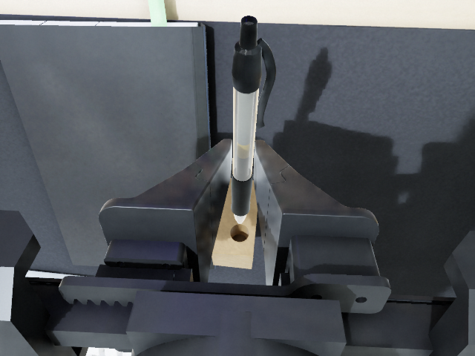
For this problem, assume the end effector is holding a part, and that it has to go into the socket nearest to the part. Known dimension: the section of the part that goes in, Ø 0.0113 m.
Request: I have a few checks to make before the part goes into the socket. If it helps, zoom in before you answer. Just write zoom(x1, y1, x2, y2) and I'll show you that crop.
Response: zoom(190, 150, 290, 250)
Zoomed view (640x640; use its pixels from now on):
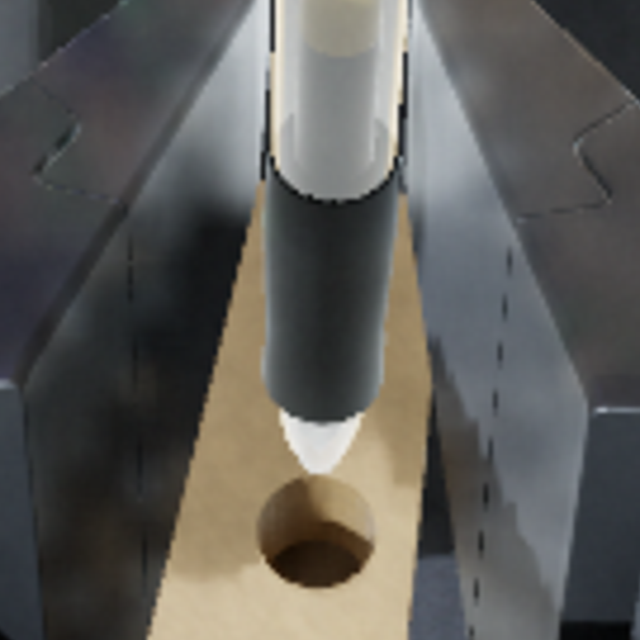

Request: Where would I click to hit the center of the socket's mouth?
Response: (316, 531)

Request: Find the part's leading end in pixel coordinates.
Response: (318, 457)

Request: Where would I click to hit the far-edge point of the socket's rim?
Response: (317, 475)

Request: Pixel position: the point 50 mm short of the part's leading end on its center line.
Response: (331, 184)

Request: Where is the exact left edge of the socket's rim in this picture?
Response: (256, 530)

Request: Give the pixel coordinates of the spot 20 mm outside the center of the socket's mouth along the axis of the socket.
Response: (318, 462)

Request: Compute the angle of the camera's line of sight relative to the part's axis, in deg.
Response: 27°

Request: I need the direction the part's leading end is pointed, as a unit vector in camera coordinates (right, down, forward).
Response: [-0.02, 0.55, 0.84]

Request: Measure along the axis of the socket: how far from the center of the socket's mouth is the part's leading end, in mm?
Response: 21.2 mm

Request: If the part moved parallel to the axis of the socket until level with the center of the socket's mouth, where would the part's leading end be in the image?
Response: (317, 531)

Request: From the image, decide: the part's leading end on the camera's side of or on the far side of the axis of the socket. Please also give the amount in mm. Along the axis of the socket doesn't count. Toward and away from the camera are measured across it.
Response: Far side, 0.1 mm

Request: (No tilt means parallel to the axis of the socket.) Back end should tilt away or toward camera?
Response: toward

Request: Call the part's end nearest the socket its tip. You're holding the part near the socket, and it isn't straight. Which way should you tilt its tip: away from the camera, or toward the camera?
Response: away
